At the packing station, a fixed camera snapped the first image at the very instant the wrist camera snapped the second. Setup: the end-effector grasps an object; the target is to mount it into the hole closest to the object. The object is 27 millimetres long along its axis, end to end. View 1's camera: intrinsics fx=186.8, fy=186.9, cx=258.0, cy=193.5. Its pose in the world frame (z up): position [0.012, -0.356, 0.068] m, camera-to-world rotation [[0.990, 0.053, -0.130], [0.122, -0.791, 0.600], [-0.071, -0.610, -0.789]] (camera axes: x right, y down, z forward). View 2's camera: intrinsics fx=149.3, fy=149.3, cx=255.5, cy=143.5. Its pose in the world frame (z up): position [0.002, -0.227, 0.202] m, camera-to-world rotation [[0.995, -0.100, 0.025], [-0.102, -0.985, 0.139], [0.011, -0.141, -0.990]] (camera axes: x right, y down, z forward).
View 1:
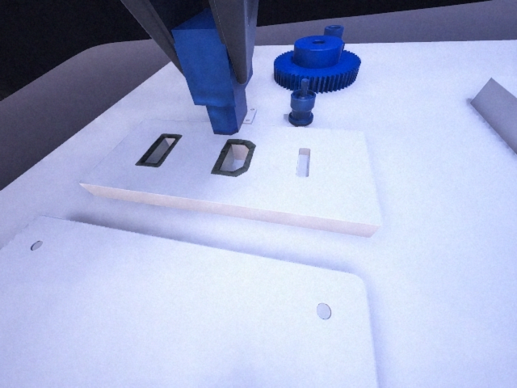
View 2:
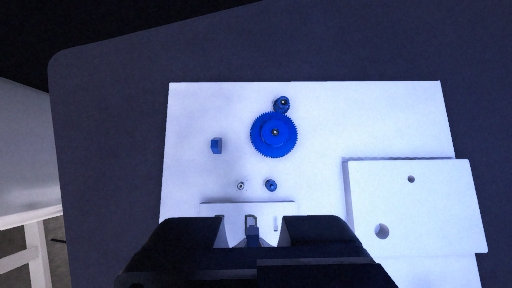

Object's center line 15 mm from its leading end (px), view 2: (252, 240)
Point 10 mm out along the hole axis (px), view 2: (250, 228)
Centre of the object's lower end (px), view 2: (252, 233)
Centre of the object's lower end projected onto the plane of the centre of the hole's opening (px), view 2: (253, 226)
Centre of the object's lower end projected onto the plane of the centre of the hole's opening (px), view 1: (240, 159)
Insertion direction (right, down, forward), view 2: [-0.01, 0.14, 0.99]
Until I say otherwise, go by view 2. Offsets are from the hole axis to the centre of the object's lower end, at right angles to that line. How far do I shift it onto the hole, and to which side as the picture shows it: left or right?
2.6 mm to the left
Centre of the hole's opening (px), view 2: (250, 225)
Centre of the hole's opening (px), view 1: (235, 156)
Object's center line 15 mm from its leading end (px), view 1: (223, 72)
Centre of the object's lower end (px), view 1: (232, 120)
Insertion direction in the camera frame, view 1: [0.07, 0.61, 0.79]
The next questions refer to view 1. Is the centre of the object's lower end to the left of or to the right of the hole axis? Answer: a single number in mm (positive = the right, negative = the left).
+1.7
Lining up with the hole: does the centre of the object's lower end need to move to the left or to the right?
Left
